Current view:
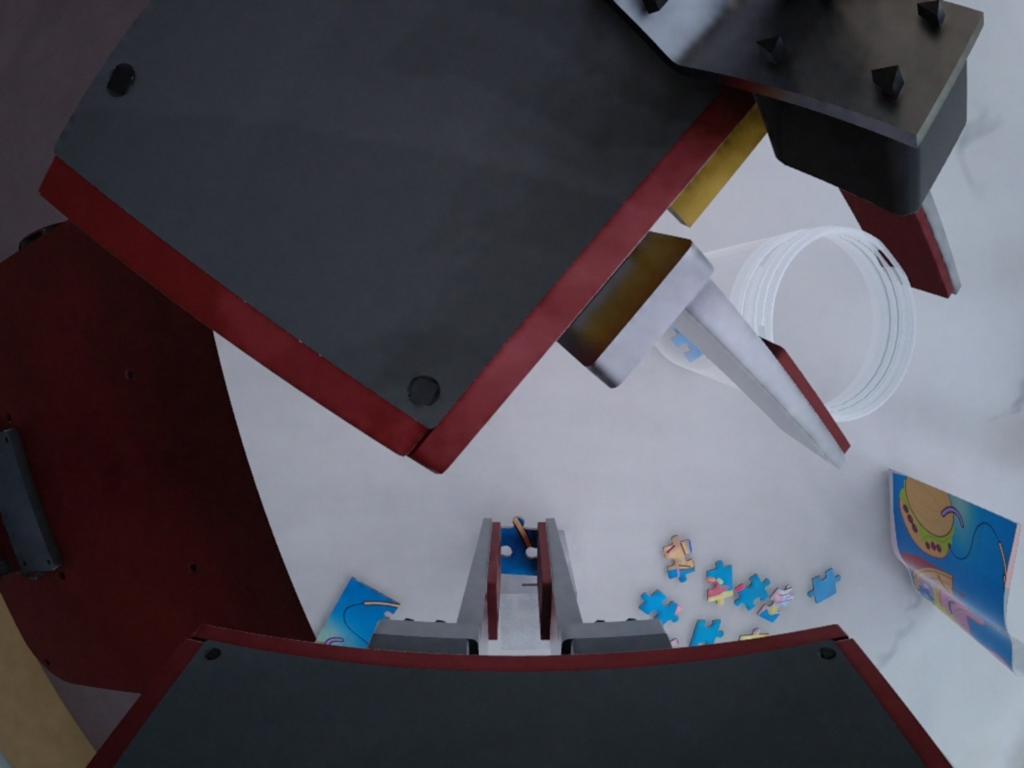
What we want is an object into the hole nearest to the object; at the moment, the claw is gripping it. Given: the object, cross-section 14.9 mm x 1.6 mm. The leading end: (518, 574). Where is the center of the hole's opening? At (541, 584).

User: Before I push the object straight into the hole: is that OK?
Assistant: Not yet. Swing the object's rear end 3° away from the camera, pivoting on its leading end. Turn it 8° counterclockwise, as seen from its rear end. Move the object 8.8 mm right and 8.3 mm away from the camera. Then push it straight in.
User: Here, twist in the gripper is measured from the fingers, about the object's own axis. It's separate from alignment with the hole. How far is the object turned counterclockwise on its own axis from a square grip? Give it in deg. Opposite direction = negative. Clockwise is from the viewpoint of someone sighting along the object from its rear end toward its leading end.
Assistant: -7
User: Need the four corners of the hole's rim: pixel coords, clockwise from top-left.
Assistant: (522, 583), (560, 582), (560, 585), (522, 586)
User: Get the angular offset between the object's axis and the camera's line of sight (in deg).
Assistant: 58°
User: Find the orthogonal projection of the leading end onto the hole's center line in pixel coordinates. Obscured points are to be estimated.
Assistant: (541, 563)
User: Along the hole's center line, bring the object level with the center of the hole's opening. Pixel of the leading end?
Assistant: (519, 595)
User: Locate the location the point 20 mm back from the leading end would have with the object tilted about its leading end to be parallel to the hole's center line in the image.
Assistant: (518, 527)
